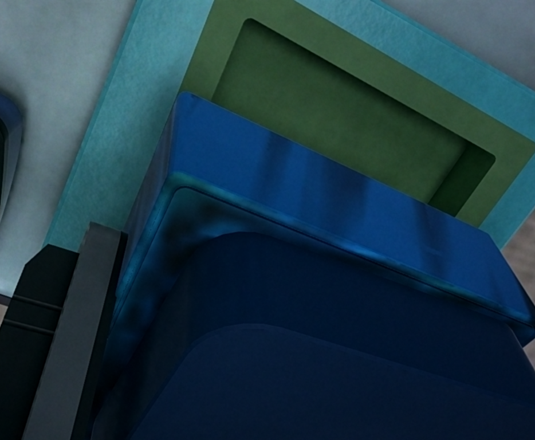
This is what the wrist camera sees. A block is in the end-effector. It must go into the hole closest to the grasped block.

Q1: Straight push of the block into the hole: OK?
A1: No. Tilt the block's rear end 4° to the right and 11° toward the viewer, pivoting on its leading end. Shift the block 14 mm to the right. Then guide it straight in.
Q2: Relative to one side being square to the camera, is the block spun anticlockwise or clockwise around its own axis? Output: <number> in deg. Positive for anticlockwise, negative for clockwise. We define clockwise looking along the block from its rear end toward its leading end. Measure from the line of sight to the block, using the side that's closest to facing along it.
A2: -33
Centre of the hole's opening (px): (310, 210)
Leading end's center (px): (269, 284)
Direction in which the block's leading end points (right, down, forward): [-0.05, -0.62, 0.79]
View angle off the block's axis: 45°
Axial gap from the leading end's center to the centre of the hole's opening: 28 mm
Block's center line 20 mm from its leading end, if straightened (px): (281, 346)
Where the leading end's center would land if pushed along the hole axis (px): (258, 225)
